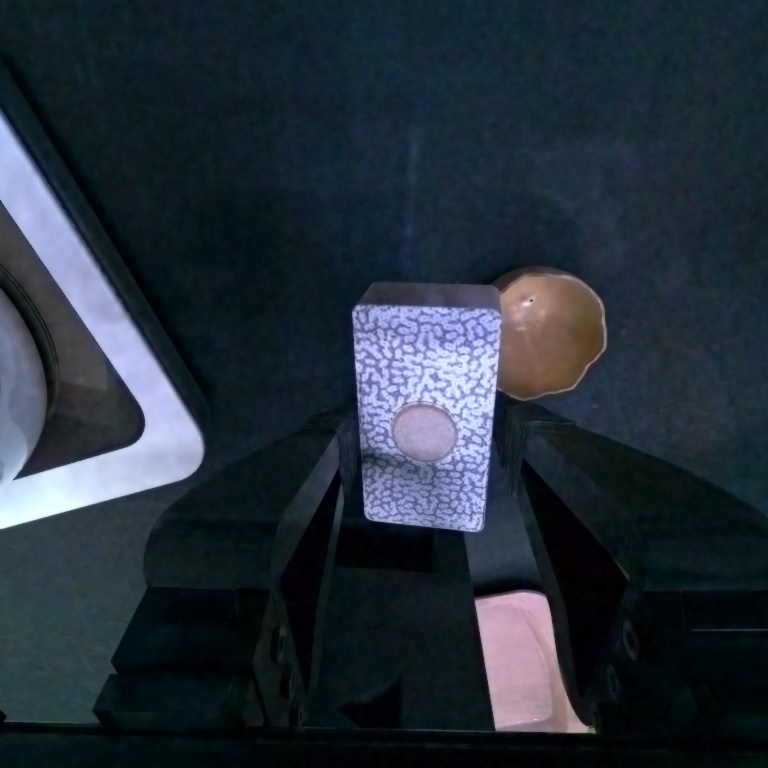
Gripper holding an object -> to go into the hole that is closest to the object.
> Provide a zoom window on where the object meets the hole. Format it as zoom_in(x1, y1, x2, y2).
zoom_in(220, 250, 630, 660)
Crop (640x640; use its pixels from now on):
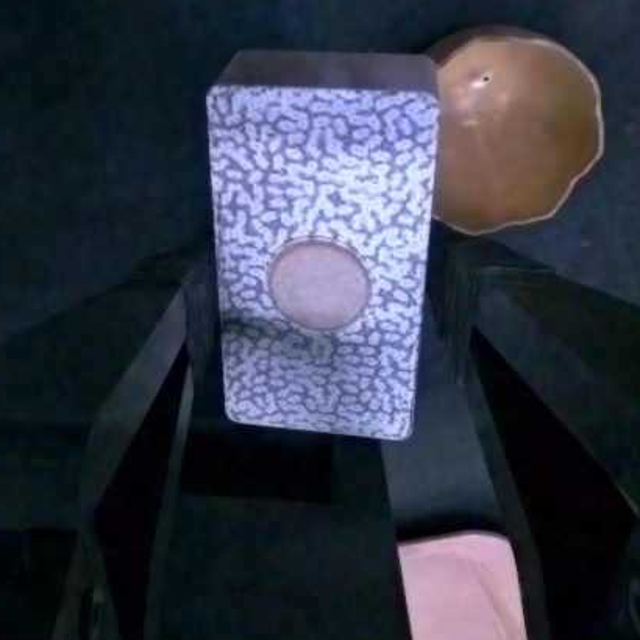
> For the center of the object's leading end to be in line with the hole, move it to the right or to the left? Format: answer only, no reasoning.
left
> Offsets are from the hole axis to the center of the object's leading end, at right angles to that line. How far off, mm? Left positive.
-12.2 mm
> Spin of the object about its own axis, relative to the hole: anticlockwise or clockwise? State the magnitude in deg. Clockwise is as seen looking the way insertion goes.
9° clockwise
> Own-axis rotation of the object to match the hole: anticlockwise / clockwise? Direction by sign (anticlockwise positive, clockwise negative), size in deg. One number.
9
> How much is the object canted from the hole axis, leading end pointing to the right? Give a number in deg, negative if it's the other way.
6
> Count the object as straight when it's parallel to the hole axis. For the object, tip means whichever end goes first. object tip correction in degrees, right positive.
-6
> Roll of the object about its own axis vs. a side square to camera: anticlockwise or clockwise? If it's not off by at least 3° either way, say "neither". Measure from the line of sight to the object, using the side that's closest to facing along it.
clockwise
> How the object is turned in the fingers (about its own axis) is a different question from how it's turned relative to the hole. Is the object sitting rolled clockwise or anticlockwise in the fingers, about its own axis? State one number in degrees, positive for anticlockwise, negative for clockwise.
-8
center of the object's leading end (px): [321, 397]
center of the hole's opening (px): [256, 457]
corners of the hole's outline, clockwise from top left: [177, 415], [337, 426], [345, 504], [165, 492]
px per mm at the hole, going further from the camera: 3.5
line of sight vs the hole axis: 43°
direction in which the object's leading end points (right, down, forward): [0.02, 0.88, 0.47]
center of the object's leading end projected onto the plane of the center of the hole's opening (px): [311, 464]
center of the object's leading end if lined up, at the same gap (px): [263, 389]
